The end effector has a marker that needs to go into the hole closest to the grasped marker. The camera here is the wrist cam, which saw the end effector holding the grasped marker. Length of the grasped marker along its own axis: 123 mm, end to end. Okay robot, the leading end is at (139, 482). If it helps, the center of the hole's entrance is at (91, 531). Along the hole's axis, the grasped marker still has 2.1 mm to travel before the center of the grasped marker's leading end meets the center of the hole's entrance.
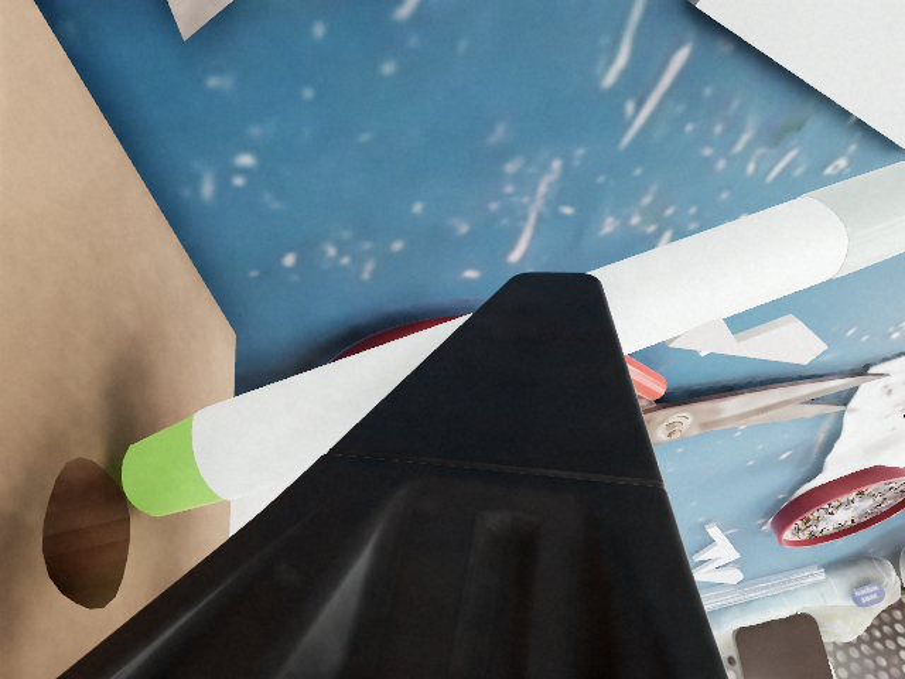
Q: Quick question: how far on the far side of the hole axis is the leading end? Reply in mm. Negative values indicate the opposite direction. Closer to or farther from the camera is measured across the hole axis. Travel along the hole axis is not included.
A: 8

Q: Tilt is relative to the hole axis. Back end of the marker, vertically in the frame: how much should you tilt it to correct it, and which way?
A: 7.5°, down

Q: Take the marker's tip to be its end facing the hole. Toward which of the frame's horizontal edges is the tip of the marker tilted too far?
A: Toward the bottom edge
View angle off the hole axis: 60.1°
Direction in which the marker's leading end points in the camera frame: [-0.94, 0.34, -0.07]
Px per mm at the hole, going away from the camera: 5.3
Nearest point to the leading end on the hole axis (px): (110, 527)
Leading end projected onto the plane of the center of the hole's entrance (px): (123, 486)
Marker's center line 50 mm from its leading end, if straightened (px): (518, 397)
